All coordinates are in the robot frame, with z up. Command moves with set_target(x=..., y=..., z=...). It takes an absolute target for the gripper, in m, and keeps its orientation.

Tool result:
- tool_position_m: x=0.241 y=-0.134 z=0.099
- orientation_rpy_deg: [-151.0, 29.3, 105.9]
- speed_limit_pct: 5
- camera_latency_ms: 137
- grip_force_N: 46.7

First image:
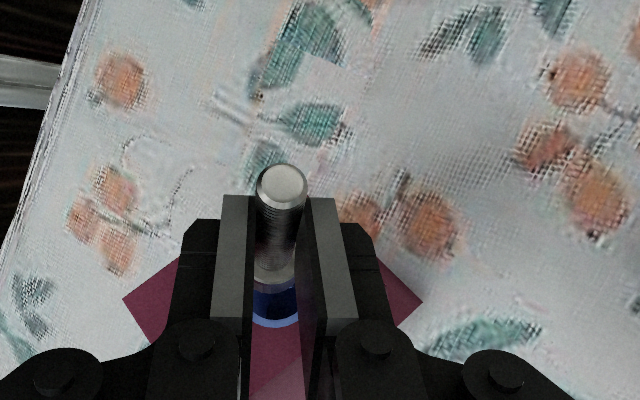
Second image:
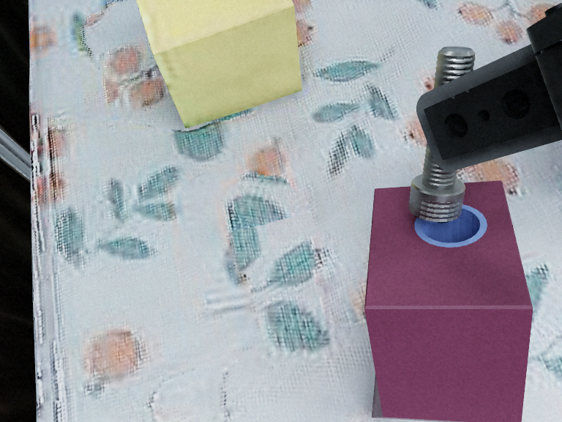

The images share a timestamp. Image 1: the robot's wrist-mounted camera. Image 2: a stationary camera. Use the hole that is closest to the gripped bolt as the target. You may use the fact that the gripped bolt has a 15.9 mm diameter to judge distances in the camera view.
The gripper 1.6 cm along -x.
set_target(x=0.225, y=-0.134, z=0.099)
